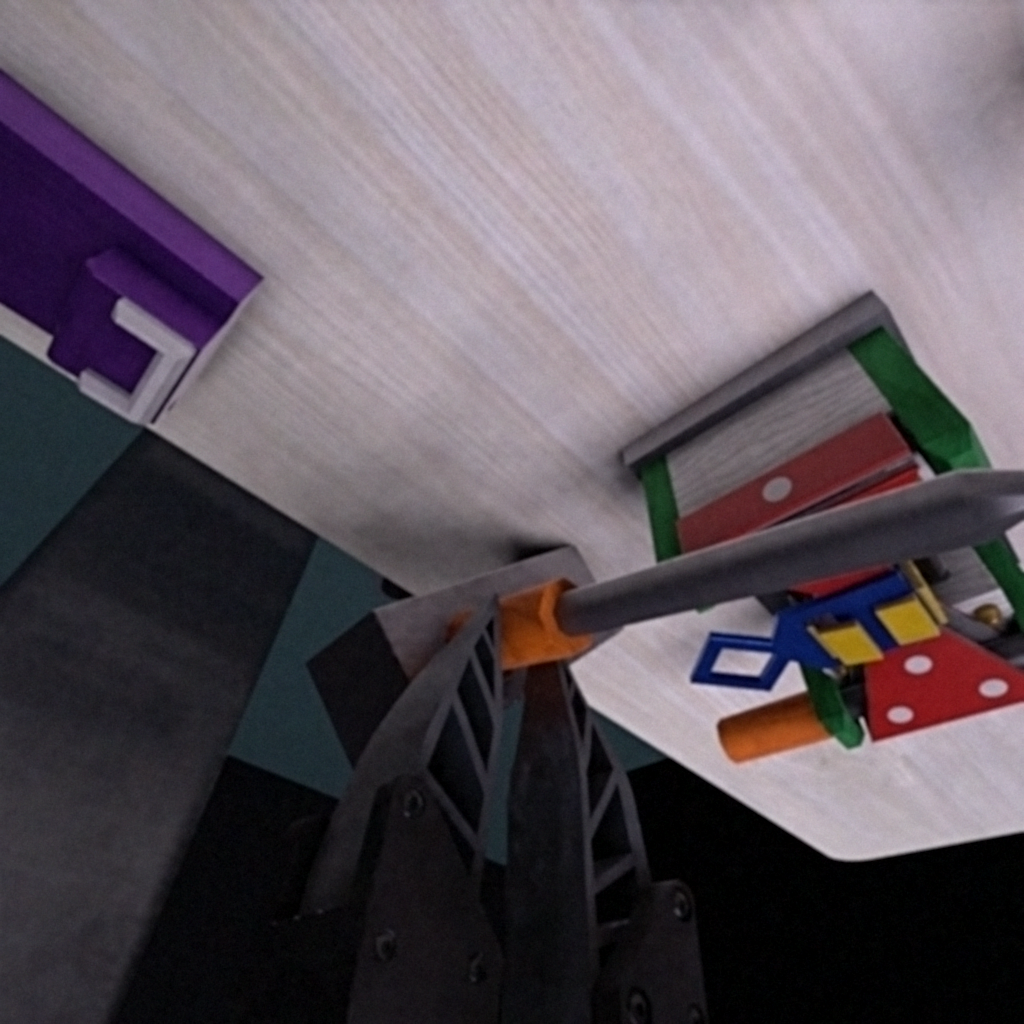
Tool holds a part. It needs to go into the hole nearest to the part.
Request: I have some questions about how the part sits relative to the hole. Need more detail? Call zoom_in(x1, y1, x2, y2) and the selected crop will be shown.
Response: zoom_in(320, 450, 630, 760)
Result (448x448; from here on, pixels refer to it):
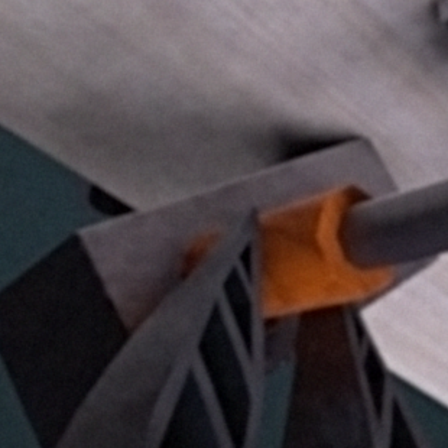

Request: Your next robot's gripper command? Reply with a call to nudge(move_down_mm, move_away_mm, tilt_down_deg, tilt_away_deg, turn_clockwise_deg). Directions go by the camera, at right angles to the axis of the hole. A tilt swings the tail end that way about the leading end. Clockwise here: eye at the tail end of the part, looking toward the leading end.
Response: nudge(5.1, 9.1, -10, 12, 0)

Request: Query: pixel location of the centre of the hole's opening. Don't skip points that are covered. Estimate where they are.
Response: [246, 291]

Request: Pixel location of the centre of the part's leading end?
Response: [219, 277]

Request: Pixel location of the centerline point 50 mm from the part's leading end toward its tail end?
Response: [411, 224]

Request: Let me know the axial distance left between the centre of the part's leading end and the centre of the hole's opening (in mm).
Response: 3.9 mm

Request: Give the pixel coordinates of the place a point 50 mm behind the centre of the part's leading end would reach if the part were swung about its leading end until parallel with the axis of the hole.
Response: [415, 153]

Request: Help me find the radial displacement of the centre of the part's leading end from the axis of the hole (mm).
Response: 10.4 mm
